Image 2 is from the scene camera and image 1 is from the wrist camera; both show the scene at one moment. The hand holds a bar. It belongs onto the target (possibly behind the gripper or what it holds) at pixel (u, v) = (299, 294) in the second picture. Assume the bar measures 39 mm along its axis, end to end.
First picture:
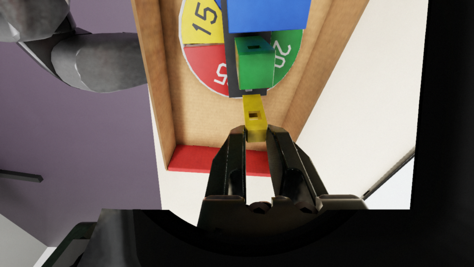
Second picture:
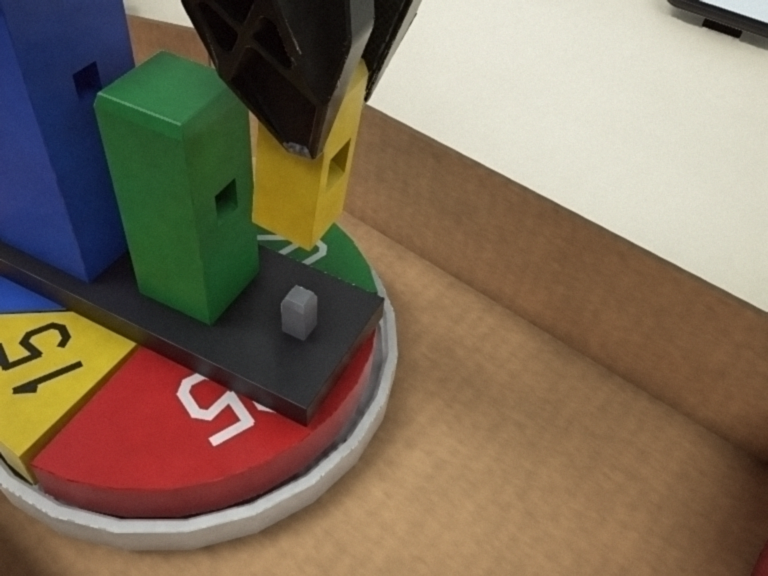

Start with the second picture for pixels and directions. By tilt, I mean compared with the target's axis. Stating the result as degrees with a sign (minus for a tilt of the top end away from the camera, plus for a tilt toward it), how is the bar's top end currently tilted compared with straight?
+4°
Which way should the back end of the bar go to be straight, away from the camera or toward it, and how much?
Away from the camera, 4 degrees.
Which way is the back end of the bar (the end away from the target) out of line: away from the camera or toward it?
Toward it
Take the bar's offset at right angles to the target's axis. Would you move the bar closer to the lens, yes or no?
No
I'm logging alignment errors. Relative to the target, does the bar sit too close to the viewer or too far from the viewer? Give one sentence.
It sits too close to the viewer.
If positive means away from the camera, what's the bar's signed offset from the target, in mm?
-0.8 mm
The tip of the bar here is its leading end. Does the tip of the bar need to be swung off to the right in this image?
Yes.
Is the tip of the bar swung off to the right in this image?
No.
